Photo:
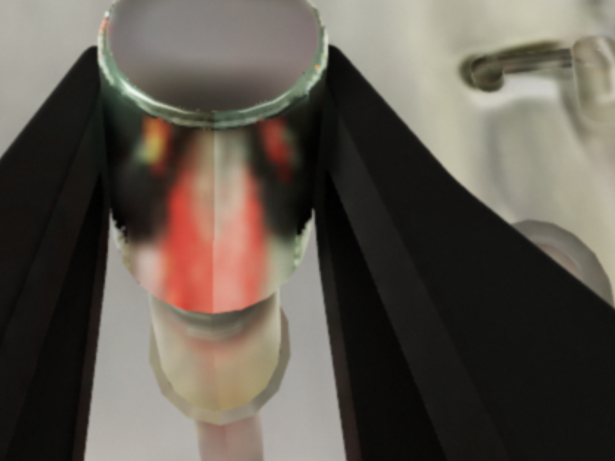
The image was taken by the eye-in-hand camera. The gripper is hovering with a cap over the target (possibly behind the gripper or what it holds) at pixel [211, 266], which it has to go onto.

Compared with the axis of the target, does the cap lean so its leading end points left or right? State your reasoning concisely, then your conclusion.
Leading end at [211, 212]
30 mm back along its center line: [212, 41]
If it were straight, that would be at [197, 69]
The difference has a component of 18.6 px right
At about 9.11 px/mm, that's 18.6 / 9.11 = 2.0 mm
Its rear end leans asin(2.0 / 30) = 4° that way, so its leading end points left
=> left
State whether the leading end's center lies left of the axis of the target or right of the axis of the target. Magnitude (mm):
right, 0.9 mm
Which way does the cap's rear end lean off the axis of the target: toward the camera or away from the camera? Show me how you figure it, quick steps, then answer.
Leading end at [211, 212]
30 mm back along its center line: [212, 41]
If it were straight, that would be at [197, 69]
The difference has a component of 27.6 px away from the camera
At about 7.6 px/mm, that's 27.6 / 7.6 = 3.6 mm
Its rear end leans asin(3.6 / 30) = 7° that way, so its leading end points toward the camera
=> away
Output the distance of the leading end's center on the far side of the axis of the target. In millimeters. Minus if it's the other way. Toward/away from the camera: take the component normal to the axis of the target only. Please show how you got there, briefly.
Leading end at [211, 212], target at [211, 266]
Gap along the axis ≈ 27.4 mm
Pushed straight on, it lands at [221, 306]
Its miss has a component of 41.6 px toward the camera
Scale that way ≈ 6.98 px/mm
Offset = 41.6 / 6.98 = 6.0 mm
=> -6.0
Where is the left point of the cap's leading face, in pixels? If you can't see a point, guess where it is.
[112, 221]
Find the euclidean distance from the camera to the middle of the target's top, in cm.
14.6 cm
